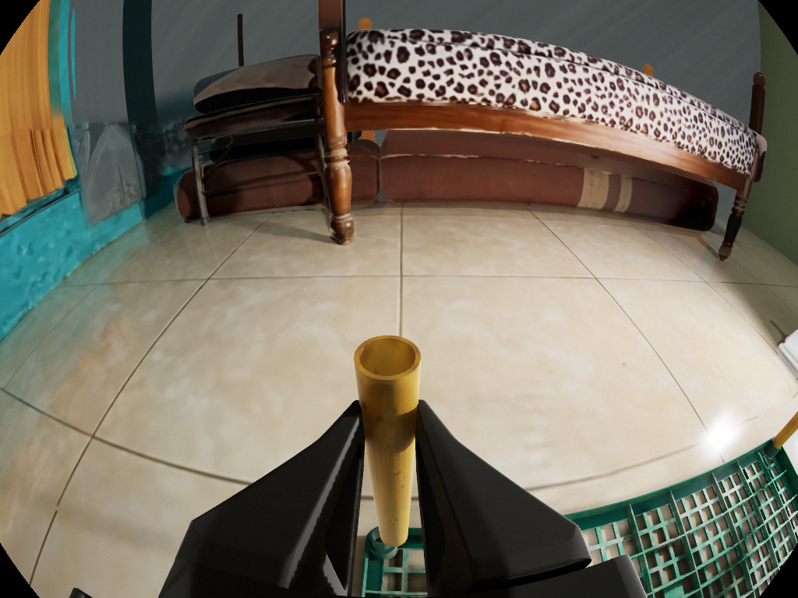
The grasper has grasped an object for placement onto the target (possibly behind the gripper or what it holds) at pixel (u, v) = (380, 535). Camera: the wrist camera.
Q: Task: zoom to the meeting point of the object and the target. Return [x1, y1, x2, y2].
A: [350, 470, 450, 570]
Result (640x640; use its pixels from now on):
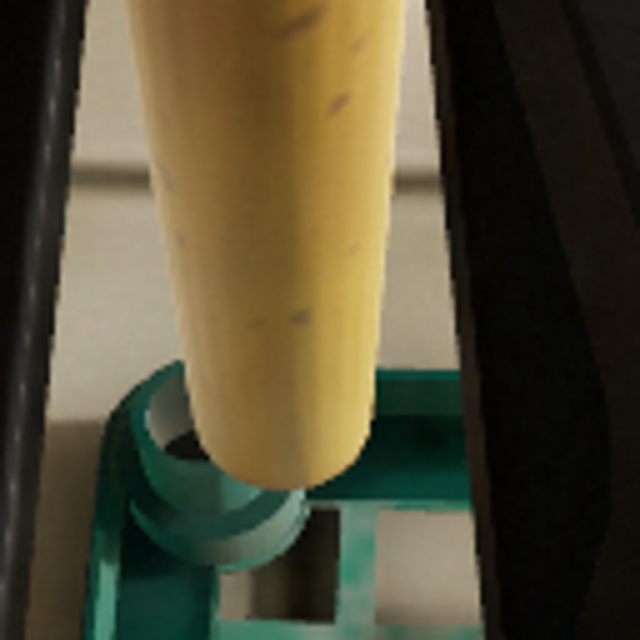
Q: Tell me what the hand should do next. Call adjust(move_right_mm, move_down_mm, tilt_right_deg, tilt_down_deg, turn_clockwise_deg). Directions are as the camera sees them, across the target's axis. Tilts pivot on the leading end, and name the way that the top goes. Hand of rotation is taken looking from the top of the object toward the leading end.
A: adjust(-10.1, -2.1, -1, 2, 0)
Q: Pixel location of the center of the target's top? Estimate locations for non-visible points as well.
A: (197, 416)
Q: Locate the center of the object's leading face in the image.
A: (282, 413)
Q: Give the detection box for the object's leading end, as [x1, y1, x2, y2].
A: [194, 337, 370, 490]
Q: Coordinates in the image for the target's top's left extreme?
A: (130, 414)
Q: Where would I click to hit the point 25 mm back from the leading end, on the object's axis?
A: (279, 349)
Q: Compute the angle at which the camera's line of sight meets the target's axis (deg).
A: 15
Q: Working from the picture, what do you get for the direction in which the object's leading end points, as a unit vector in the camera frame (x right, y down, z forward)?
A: [0.00, 0.85, 0.53]
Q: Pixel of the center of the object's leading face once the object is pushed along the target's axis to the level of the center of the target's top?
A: (284, 433)
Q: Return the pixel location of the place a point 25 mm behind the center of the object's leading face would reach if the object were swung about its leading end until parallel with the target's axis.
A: (276, 356)
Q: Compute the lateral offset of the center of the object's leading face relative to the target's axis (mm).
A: 10
